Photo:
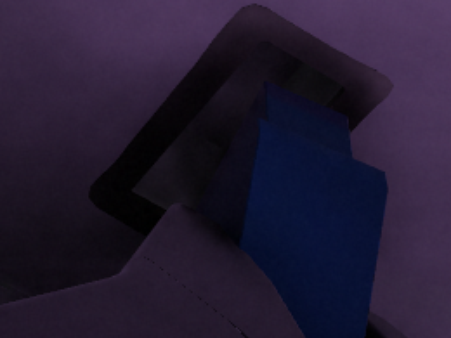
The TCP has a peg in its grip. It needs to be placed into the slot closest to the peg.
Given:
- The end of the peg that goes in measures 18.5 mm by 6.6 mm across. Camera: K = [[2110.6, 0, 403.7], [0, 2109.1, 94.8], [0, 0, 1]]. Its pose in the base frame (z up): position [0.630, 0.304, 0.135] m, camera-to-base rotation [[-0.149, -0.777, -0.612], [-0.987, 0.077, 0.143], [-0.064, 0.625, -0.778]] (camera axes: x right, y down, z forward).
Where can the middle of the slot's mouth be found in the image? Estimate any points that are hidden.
[233, 143]
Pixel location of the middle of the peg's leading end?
[249, 201]
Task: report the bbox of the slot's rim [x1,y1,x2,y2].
[123, 36, 349, 242]
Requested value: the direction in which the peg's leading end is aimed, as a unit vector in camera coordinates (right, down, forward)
[-0.09, -0.44, 0.89]
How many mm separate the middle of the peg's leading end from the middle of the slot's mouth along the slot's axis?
5.5 mm
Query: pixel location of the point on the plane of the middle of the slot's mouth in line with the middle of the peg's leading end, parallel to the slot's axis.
[258, 152]
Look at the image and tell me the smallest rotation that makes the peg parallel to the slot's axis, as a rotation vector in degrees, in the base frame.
[-10, -11, 0]
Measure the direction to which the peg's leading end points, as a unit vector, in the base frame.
[-0.19, 0.18, -0.96]
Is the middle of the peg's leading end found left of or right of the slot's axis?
right
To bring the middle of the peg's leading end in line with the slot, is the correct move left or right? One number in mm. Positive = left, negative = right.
+2.0
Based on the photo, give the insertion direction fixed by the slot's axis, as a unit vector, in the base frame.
[0.00, 0.00, -1.00]
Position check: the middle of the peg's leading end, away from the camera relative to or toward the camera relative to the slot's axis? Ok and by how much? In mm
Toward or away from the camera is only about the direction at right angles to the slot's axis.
away, 0.4 mm
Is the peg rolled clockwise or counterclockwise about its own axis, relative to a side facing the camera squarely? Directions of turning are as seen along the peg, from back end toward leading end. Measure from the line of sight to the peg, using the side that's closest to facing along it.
clockwise
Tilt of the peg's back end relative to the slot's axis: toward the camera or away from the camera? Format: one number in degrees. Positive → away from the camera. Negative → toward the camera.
-14
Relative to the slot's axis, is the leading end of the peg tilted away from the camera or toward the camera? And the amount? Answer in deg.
away, 14°
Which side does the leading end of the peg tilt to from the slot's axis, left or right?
left
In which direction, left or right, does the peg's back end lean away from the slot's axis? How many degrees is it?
right, 6°
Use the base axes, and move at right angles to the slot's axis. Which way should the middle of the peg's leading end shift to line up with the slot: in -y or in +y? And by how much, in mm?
+y, 1.7 mm
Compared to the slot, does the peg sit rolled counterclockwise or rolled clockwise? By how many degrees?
counterclockwise, 8°
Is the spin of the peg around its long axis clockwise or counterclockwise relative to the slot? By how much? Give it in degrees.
counterclockwise, 8°
